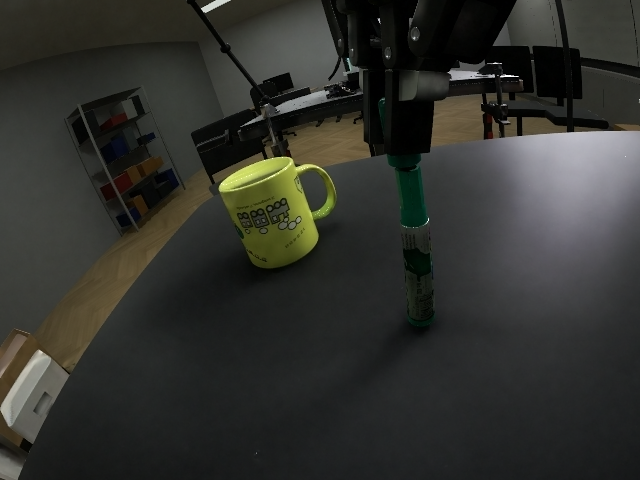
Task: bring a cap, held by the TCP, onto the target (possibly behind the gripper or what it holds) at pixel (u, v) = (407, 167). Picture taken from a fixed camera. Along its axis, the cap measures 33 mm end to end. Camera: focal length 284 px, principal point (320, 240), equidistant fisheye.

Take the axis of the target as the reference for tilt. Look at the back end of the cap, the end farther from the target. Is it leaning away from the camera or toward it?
Toward it
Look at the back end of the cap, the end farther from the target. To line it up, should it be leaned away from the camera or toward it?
Away
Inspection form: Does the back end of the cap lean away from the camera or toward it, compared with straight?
The back end leans 5° toward the camera.
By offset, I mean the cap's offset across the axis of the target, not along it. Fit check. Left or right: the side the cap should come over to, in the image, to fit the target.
Right
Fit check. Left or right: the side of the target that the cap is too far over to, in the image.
Left
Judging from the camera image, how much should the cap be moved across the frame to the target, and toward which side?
1.0 mm toward the right
